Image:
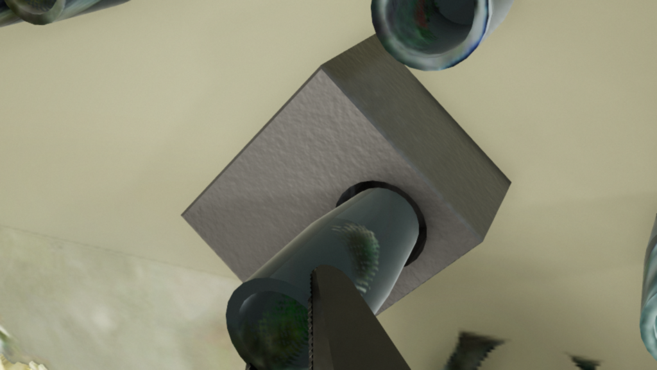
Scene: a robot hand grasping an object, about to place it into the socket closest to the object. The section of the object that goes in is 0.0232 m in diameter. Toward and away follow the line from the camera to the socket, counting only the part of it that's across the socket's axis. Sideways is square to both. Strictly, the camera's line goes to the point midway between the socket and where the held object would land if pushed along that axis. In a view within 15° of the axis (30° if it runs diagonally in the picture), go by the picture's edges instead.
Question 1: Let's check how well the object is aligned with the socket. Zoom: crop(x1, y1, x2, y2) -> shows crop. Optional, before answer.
crop(210, 100, 480, 370)
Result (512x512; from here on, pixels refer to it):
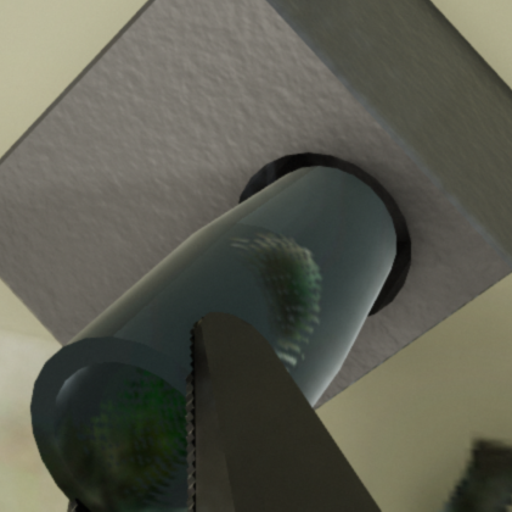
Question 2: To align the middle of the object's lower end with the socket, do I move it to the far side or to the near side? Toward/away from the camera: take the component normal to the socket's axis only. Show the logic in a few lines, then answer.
Leading end at (327, 233), socket at (321, 239)
Gap along the axis ≈ 3.2 mm
Pushed straight in, it lands at (335, 223)
Its miss has a component of 21.4 px to the near side
Scale that way ≈ 6.37 px/mm
Offset = 21.4 / 6.37 = 3.4 mm
=> far side
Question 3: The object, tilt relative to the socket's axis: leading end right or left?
right
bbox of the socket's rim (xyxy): [235, 152, 411, 322]
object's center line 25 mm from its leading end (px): (248, 320)
